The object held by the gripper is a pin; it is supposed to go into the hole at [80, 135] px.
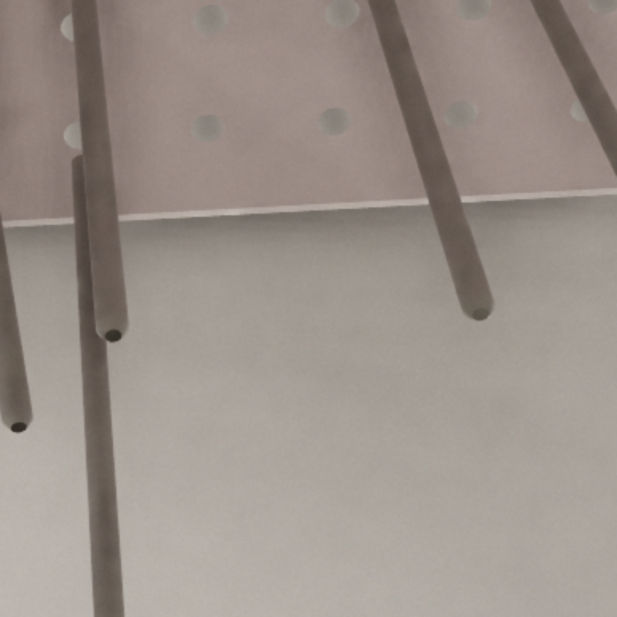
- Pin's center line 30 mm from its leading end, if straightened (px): (105, 447)
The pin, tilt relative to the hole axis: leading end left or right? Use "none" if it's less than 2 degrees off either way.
none
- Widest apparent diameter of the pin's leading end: 23 px
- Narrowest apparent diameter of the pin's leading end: 18 px
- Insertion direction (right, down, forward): [-0.04, -0.55, 0.84]
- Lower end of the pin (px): (82, 158)
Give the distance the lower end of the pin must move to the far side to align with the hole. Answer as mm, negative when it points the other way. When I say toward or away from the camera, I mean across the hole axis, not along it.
+3.7
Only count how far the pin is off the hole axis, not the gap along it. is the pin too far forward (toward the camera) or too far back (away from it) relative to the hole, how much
too far forward, 3.7 mm
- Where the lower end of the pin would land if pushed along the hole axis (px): (77, 94)
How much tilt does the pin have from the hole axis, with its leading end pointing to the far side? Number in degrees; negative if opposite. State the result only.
-3.0
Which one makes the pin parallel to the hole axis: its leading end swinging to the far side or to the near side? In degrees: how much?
Far side, 3.0 degrees
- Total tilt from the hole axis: 3.1 degrees
